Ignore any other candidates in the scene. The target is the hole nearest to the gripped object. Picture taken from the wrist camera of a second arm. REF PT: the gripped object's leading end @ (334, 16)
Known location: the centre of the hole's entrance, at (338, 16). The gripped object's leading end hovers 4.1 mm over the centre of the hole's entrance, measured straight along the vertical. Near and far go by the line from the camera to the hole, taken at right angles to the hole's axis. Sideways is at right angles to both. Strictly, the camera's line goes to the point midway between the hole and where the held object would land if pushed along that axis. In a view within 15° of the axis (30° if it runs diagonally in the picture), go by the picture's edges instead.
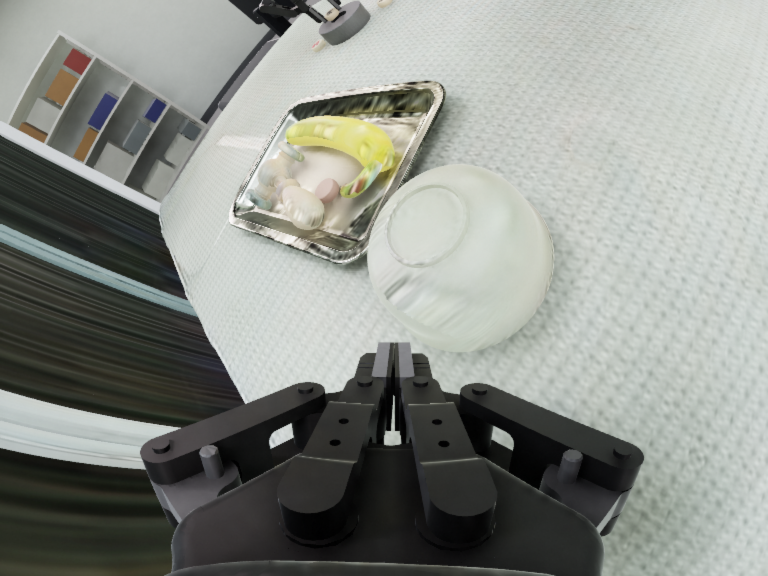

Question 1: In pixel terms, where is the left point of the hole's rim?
(331, 22)
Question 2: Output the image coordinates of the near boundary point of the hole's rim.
(340, 18)
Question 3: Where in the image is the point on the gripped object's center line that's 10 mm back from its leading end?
(329, 12)
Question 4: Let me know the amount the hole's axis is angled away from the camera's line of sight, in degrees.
73°
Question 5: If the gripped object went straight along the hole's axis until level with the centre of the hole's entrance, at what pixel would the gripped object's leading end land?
(335, 18)
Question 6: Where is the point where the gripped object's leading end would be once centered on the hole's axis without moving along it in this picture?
(337, 15)
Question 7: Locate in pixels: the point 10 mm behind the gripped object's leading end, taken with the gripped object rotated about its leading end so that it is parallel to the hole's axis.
(330, 12)
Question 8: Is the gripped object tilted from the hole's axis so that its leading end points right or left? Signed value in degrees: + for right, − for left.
5
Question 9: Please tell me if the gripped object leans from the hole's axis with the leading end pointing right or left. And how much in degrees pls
Right, 5°
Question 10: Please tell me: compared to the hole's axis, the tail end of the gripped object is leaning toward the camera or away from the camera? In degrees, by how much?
Toward, 2°
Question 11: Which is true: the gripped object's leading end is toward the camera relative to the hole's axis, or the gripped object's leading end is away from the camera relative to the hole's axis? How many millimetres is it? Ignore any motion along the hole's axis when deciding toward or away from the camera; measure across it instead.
Hard to tell from this view: probably between 9.0 mm toward and 15.0 mm away. A closer look or another angle would help.
